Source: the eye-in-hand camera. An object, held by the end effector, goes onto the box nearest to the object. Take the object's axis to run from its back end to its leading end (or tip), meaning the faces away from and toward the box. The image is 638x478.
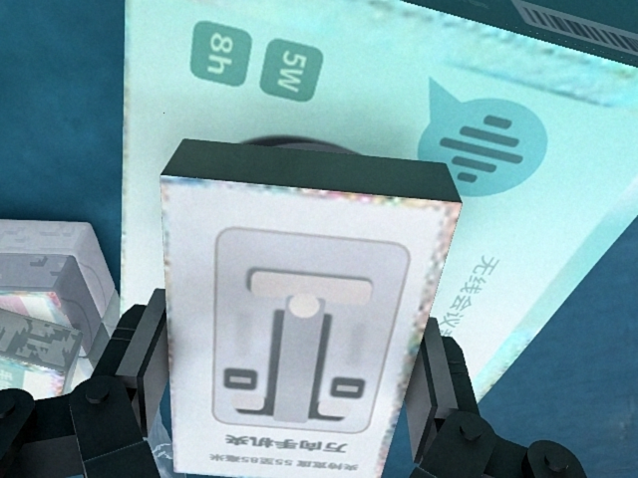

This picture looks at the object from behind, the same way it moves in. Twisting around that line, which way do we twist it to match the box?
Clockwise.
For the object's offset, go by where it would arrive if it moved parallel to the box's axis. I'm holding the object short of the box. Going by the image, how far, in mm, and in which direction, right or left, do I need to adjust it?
20.3 mm, right
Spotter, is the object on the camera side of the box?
No
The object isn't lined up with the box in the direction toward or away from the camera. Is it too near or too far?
Too far
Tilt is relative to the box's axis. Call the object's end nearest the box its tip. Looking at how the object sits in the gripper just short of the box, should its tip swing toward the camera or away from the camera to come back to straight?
Its tip should swing 11° toward the camera.
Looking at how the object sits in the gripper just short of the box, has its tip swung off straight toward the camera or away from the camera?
Its tip has swung 11° away from the camera.
